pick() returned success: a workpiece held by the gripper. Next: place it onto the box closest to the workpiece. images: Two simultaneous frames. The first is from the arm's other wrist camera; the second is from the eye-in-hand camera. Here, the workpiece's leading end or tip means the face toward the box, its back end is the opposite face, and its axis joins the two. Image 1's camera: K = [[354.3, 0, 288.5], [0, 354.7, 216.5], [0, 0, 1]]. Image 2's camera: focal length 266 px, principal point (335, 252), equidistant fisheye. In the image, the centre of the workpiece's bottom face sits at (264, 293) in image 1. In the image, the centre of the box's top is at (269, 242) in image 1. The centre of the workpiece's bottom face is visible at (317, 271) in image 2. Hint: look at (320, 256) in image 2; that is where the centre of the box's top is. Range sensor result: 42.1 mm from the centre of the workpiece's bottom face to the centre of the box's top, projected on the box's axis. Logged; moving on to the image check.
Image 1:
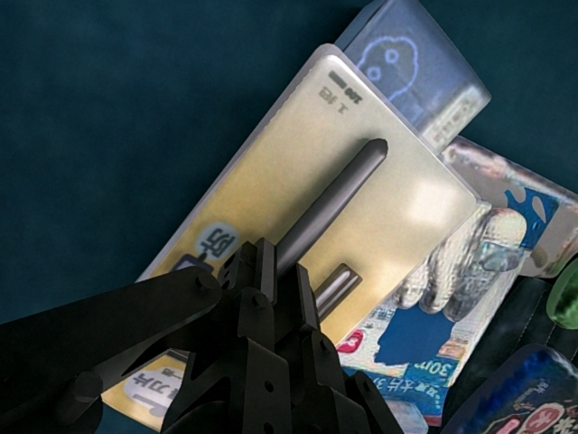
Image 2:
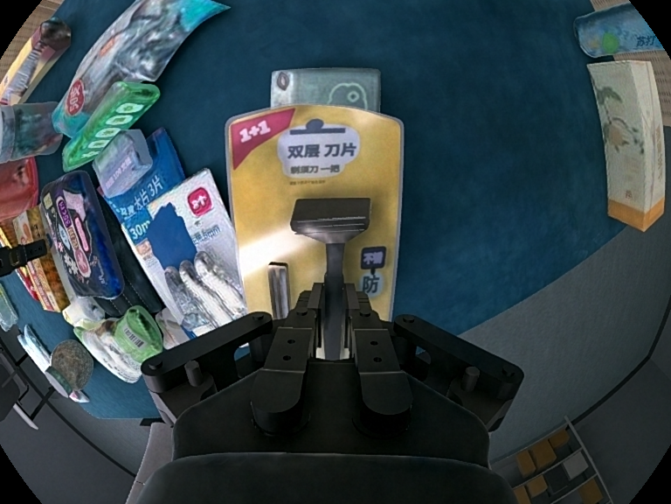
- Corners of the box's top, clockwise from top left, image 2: (268, 68), (381, 69), (357, 379), (283, 376)
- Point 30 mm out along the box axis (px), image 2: (318, 274)
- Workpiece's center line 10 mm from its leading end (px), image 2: (315, 279)
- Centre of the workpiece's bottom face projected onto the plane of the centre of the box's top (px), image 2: (320, 245)
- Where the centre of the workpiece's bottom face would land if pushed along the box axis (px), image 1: (260, 252)

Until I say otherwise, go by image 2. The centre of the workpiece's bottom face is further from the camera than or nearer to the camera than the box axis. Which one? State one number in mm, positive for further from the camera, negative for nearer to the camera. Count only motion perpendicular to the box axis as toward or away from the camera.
-8.5

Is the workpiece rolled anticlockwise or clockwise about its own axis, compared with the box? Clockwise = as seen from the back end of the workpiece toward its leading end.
Anticlockwise

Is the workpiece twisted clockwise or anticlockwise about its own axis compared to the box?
Anticlockwise

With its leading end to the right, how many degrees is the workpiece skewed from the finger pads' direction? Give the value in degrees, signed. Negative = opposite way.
0

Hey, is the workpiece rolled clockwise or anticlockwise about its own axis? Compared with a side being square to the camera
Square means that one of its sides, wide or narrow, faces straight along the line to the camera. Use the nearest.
Anticlockwise

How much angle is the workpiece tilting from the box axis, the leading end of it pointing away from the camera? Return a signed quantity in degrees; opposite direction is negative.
0

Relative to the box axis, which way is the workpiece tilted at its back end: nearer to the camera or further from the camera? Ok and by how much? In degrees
0 deg
